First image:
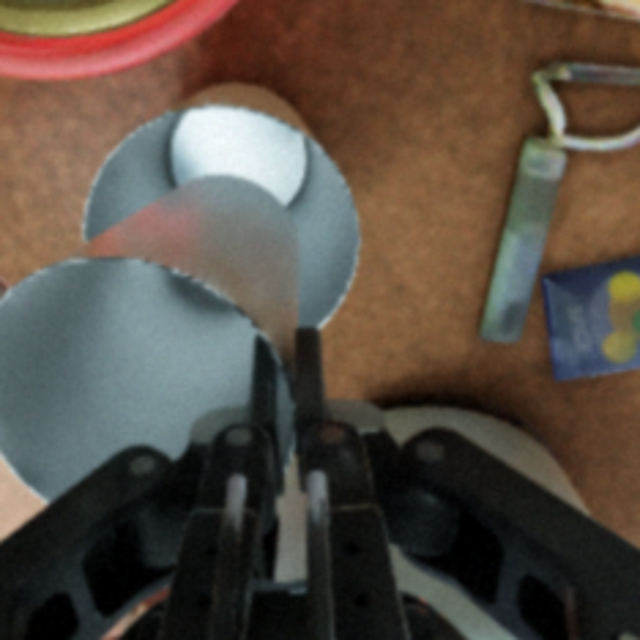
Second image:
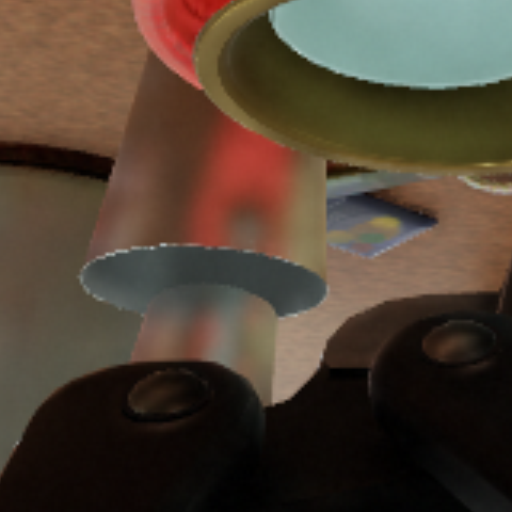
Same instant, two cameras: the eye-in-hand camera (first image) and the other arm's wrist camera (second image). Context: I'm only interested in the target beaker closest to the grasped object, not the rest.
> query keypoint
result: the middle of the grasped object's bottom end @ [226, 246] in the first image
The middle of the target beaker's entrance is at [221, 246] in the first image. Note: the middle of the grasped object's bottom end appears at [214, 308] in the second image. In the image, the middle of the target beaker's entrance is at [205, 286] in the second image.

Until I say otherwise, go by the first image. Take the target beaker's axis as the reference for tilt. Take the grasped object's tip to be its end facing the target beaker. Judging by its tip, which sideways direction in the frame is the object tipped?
Right
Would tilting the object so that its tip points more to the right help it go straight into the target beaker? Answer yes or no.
no
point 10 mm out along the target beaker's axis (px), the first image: [219, 256]
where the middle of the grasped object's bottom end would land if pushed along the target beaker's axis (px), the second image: [217, 286]
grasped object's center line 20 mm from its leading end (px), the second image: [206, 349]
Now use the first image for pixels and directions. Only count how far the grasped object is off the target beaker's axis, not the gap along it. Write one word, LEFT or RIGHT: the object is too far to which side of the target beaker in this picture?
RIGHT
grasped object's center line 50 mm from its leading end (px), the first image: [196, 297]
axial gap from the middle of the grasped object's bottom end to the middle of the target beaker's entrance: 10.3 mm
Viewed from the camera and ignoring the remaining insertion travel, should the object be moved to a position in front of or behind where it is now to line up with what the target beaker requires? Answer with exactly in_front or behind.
behind
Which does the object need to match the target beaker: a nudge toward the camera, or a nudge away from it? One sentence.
It needs a nudge away from the camera.
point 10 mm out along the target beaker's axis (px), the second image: [202, 307]
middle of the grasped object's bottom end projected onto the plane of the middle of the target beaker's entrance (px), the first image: [227, 236]
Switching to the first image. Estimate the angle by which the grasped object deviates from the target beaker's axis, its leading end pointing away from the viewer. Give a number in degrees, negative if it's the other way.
1
